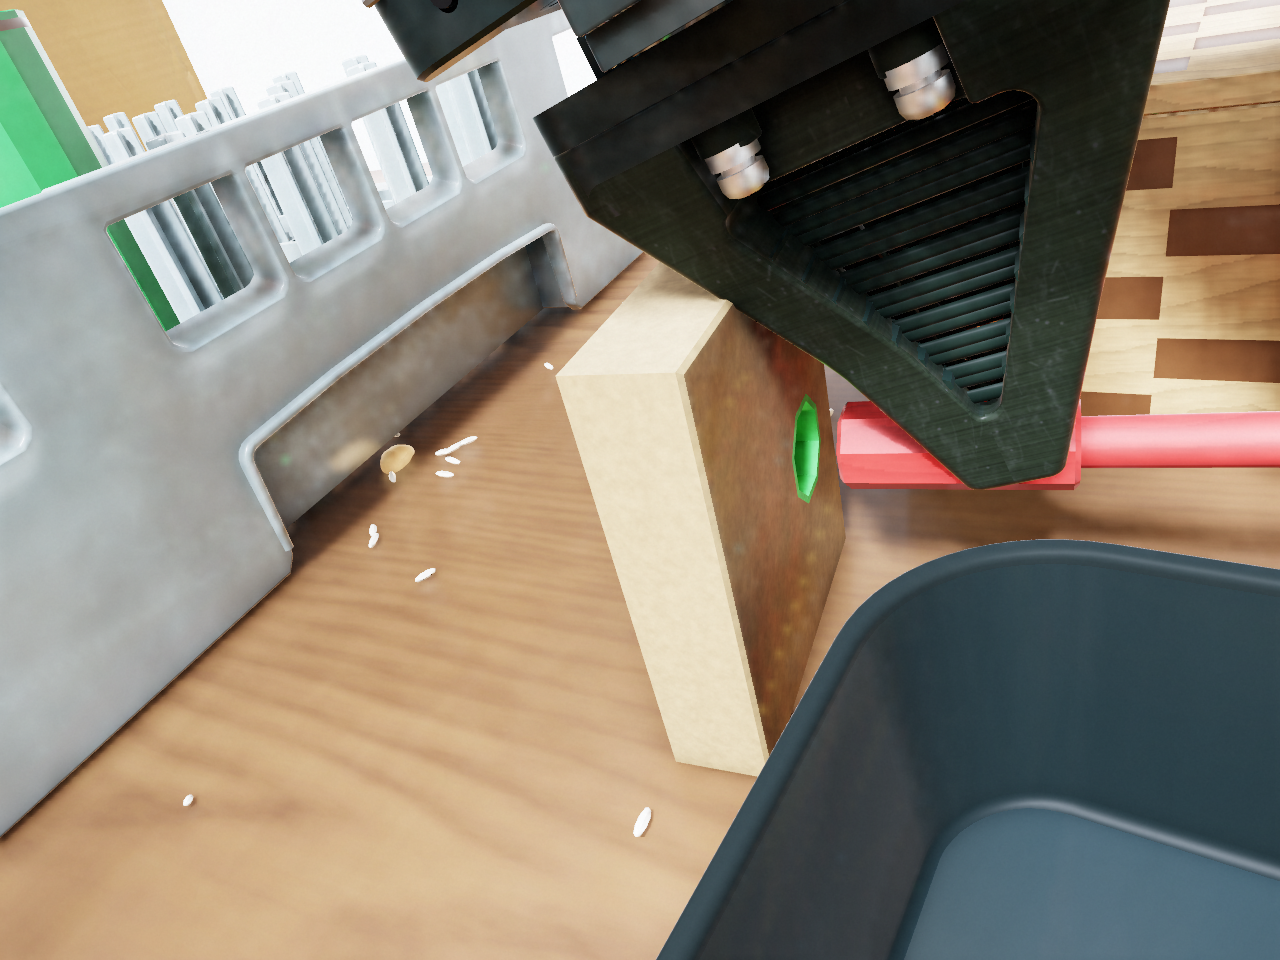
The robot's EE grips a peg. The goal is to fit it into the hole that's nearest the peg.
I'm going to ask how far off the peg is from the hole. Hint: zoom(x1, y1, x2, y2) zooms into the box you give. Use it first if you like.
zoom(740, 270, 1200, 730)
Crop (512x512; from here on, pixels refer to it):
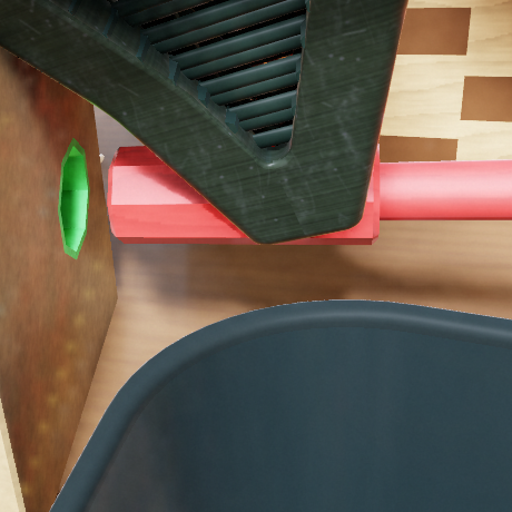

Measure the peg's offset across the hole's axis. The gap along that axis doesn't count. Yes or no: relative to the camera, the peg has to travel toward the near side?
No
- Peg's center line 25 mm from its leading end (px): (292, 193)

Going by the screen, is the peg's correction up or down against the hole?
The correction is down on the screen.
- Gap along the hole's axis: 7.2 mm
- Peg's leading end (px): (116, 195)

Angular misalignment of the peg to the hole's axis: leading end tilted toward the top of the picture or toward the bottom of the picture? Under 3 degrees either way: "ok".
ok

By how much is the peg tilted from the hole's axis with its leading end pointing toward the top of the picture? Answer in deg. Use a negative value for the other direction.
-1
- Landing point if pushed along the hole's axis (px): (70, 195)

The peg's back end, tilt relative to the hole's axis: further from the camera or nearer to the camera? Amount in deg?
0 degrees
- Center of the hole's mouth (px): (74, 199)
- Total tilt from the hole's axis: 1 degree
